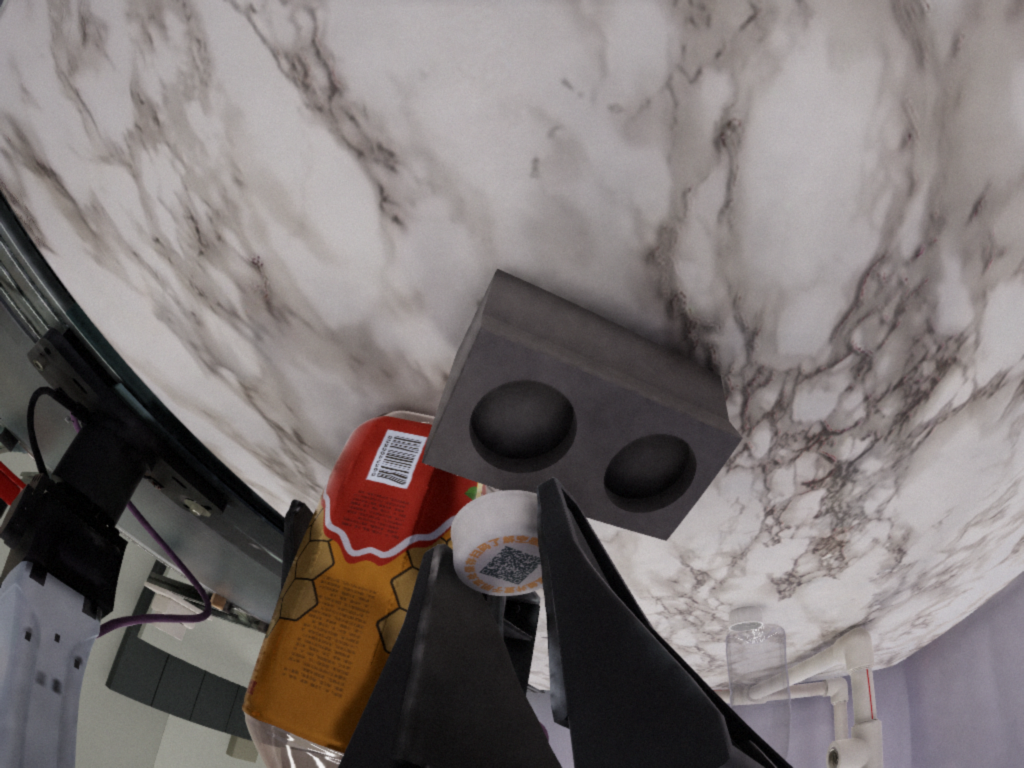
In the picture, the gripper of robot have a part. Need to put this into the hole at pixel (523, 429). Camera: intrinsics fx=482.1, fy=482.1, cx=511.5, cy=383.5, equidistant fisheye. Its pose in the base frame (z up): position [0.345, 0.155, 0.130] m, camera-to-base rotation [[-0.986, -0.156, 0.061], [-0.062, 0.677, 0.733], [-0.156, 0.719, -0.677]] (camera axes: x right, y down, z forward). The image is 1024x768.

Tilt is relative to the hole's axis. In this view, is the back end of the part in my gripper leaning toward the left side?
No
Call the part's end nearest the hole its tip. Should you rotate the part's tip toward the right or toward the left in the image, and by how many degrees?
Toward the right, 4°
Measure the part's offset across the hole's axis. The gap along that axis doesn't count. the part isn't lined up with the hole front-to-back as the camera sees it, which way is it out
back, away from the camera
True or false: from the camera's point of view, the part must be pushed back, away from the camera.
False
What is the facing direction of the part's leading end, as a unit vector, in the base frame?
[0.23, 0.29, -0.93]
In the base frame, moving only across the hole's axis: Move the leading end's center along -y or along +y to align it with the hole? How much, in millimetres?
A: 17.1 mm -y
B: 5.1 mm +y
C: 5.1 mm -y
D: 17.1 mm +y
A
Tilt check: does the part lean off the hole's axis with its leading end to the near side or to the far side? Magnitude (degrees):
Near side, 6 deg
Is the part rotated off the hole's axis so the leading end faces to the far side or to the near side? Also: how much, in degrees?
Near side, 6 deg
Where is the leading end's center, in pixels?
(507, 530)
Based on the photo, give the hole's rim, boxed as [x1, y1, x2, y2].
[469, 380, 576, 472]
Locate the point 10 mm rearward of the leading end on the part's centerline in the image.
(511, 558)
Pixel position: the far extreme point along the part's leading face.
(510, 564)
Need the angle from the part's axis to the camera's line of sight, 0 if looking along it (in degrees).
48 deg
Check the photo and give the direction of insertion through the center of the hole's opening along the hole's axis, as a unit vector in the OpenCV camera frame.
[-0.03, -0.43, 0.90]
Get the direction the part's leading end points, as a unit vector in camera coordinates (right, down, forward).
[-0.10, -0.51, 0.85]
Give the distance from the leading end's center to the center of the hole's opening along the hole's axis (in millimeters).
23.0 mm
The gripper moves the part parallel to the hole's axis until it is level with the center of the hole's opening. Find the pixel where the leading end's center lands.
(505, 479)
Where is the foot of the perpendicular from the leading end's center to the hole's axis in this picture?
(528, 476)
